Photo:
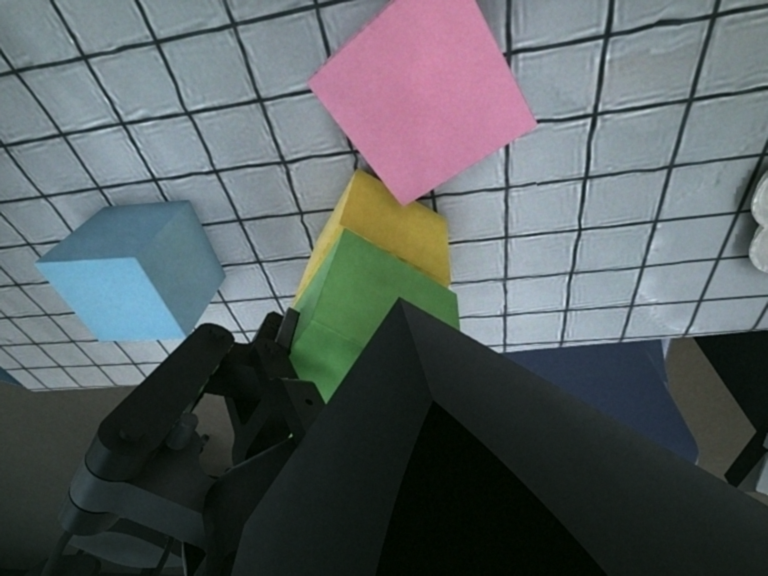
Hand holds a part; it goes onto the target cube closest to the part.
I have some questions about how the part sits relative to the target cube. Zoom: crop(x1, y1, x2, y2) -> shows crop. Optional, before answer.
crop(200, 140, 490, 430)
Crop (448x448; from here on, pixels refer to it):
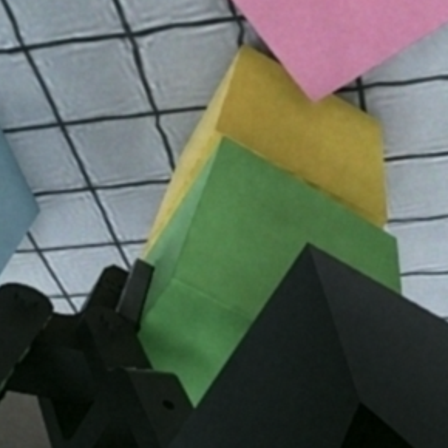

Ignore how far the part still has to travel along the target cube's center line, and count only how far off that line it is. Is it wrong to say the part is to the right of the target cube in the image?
No

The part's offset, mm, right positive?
1.6 mm

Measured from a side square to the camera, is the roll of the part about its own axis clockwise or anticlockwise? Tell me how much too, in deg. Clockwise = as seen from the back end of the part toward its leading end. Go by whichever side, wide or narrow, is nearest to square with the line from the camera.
clockwise, 22 deg

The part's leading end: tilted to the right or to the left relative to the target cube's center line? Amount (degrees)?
right, 1 deg

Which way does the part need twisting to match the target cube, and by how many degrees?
Counterclockwise, 2°

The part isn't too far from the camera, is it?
No, it isn't.

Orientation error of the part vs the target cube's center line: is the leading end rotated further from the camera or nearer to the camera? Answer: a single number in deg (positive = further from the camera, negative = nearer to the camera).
5

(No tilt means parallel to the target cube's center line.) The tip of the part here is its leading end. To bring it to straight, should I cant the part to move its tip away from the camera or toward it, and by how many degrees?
Tip toward the camera, 5°

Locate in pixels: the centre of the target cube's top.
[258, 242]

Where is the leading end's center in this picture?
[260, 255]

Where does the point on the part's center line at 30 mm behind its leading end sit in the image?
[249, 311]

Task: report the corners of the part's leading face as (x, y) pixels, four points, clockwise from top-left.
[224, 132], [397, 236], [288, 350], [134, 272]

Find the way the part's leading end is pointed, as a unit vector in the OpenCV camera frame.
[0.09, -0.58, 0.81]

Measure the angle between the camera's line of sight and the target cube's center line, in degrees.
42 deg

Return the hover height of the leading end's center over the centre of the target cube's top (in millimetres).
11.4 mm

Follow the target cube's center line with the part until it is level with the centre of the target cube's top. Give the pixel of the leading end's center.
[263, 234]
